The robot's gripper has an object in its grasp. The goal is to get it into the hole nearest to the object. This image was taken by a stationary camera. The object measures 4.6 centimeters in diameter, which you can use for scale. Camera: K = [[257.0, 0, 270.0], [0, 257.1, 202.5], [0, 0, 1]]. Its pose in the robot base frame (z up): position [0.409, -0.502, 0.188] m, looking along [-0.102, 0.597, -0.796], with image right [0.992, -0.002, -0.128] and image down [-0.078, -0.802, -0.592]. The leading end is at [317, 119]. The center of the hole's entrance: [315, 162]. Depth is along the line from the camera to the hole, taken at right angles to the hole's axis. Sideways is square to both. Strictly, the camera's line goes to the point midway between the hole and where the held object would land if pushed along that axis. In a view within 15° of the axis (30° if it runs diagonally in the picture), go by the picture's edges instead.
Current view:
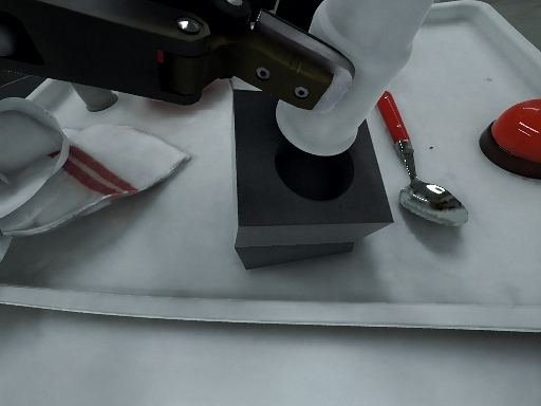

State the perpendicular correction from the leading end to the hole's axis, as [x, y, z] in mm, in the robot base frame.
[1.2, -18.7, -5.3]
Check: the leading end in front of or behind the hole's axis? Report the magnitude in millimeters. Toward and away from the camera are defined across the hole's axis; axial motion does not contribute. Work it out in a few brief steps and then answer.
Leading end at [317, 119], hole at [315, 162]
Gap along the axis ≈ 12.4 mm
Pushed straight in, it lands at [309, 133]
Its miss has a component of 22.6 px away from the viewer
Scale that way ≈ 1.4 px/mm
Offset = 22.6 / 1.4 = 16.1 mm
Answer: behind, 16.1 mm
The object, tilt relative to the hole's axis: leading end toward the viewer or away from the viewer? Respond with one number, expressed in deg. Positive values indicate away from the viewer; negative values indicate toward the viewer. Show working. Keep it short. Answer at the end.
If it were straight, the object would be seen about 45° from end-on
It's seen about 46° from end-on
Its back end leans 46 - 45 = 1° away from the viewer, so its leading end points toward the viewer
Answer: -1
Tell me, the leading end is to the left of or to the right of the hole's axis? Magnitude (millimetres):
left, 10.7 mm
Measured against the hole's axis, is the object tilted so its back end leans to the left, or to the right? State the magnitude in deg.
right, 1°
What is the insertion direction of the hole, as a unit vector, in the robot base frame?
[-0.29, 0.24, -0.92]
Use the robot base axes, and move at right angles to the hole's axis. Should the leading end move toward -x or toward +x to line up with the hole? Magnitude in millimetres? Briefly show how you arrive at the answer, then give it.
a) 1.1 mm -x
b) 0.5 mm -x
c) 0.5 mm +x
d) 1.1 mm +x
Move to the right ≈ 10.7 mm, along [0.83, -0.42, -0.37]
Move away from the viewer ≈ -16.2 mm, along [0.48, 0.88, 0.08]
x: 10.7 × 0.83 + -16.2 × 0.48 = 1.1 mm
Answer: d
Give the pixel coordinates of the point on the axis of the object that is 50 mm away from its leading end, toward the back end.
[366, 28]
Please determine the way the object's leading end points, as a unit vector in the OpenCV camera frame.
[-0.20, 0.38, 0.90]
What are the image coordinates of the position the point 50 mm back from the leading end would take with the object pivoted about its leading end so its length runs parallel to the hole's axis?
[363, 28]
